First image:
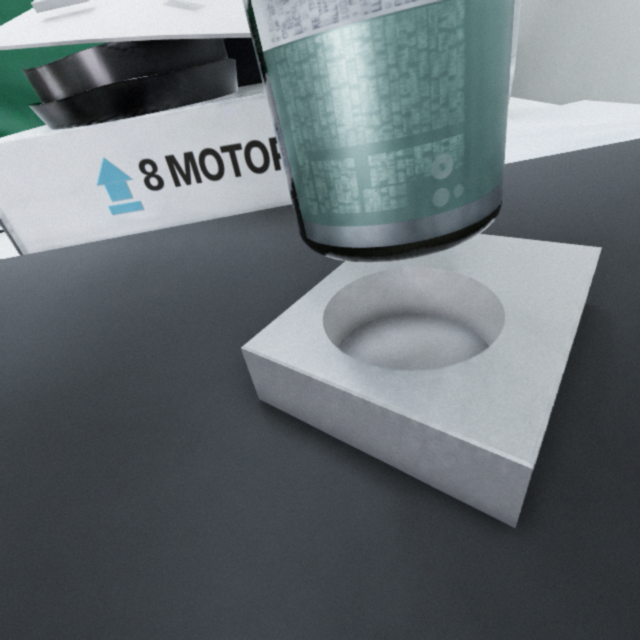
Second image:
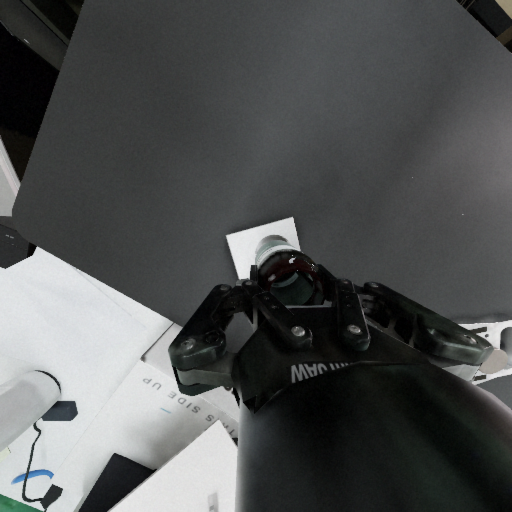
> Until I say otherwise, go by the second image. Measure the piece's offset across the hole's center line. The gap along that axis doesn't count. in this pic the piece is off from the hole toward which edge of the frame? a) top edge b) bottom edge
b
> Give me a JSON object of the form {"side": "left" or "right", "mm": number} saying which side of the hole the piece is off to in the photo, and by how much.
{"side": "left", "mm": 0.8}
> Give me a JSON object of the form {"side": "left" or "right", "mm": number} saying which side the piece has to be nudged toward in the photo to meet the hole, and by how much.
{"side": "right", "mm": 0.8}
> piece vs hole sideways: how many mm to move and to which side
0.8 mm, right
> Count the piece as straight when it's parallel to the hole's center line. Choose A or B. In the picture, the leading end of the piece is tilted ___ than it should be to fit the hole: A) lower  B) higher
B
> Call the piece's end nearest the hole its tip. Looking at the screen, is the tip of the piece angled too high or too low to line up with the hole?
Too high
